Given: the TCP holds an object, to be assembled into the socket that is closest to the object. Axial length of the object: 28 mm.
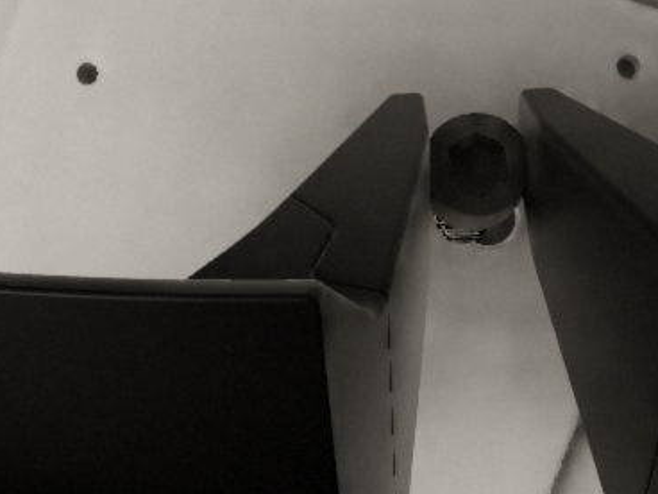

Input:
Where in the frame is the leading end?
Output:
(461, 216)
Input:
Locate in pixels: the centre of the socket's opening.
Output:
(490, 219)
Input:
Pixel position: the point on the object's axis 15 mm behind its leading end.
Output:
(469, 191)
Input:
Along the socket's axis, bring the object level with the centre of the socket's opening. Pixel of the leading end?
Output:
(461, 215)
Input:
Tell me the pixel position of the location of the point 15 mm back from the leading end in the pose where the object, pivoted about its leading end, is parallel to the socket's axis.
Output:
(461, 218)
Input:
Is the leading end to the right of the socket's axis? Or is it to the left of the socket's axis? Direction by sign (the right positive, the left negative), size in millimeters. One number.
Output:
-4
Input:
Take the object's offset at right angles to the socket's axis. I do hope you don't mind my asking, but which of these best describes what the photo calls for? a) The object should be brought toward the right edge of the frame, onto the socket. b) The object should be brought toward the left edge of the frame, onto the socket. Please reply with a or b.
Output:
a
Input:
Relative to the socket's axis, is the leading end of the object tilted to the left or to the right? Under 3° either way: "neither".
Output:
Left
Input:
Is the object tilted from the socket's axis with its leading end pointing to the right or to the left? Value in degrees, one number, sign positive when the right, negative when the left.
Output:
-3.8
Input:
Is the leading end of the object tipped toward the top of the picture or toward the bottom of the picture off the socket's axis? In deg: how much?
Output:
13.8° down
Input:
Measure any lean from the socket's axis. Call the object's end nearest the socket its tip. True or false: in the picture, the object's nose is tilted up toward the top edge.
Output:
False
